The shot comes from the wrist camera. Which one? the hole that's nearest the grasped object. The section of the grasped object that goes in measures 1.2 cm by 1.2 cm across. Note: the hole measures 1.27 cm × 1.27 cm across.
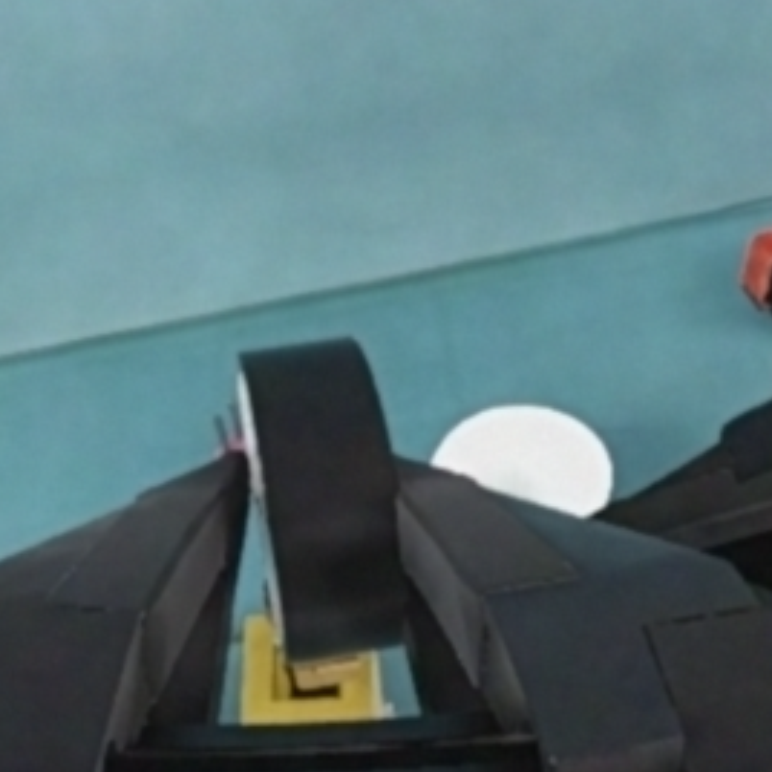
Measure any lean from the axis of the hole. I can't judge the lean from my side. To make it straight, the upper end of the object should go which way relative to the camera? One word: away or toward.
toward
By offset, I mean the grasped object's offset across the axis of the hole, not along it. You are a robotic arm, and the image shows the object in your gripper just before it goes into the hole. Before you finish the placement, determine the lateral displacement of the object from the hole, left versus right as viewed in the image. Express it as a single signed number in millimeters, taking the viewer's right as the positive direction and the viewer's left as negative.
+3.4 mm
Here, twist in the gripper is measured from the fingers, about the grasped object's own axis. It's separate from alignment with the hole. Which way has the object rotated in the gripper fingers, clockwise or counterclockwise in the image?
Counterclockwise
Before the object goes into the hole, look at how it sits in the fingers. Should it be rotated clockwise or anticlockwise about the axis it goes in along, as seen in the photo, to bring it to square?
It should be rotated clockwise.
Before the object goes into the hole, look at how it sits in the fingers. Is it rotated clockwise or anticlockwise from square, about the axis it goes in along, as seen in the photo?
It's rotated anticlockwise from square.
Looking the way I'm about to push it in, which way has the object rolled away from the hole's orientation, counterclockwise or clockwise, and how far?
Counterclockwise, 10.6°.
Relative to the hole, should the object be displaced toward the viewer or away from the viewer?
Away from the viewer
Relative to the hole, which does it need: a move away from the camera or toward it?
away
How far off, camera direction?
2.3 mm too close to the camera.
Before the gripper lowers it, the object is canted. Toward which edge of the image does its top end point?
Right
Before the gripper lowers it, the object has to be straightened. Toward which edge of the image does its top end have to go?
Left
